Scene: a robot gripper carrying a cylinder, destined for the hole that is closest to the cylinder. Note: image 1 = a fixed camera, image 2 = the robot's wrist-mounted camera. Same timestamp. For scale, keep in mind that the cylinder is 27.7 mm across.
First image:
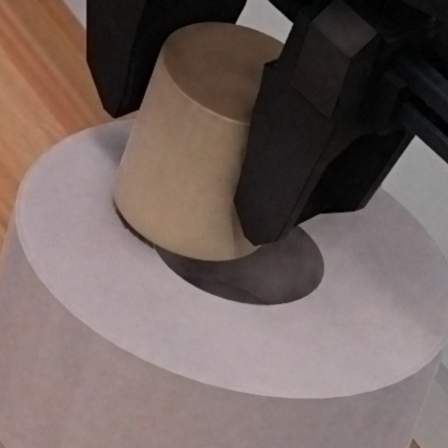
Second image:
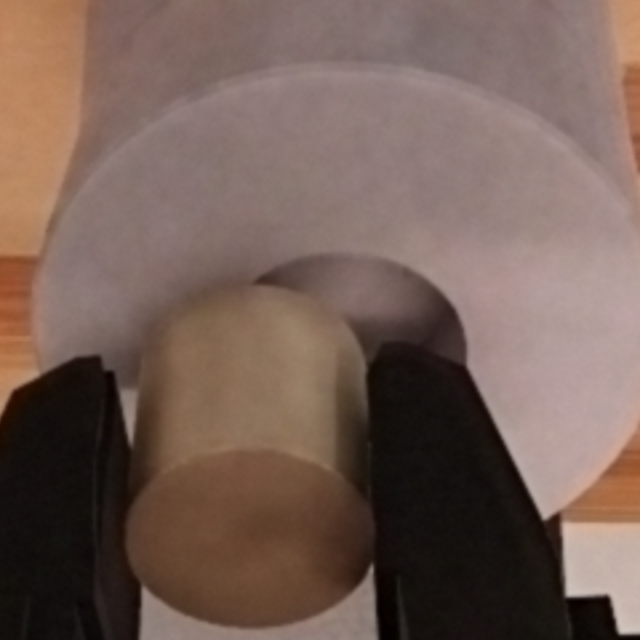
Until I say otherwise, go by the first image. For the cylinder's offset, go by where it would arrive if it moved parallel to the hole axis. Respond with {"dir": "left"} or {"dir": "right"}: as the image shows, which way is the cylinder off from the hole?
{"dir": "left"}
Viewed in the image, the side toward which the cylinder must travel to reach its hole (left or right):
Right
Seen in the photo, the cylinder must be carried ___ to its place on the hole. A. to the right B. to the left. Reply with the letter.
A
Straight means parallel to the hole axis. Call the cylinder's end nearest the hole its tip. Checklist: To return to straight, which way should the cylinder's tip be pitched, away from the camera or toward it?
The tip should be pitched 2° toward the camera.
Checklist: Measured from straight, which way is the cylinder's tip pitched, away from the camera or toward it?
The tip is pitched 2° away from the camera.
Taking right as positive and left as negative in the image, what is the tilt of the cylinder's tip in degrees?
-3°
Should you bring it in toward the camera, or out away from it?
In toward the camera
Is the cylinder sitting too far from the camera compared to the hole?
Yes
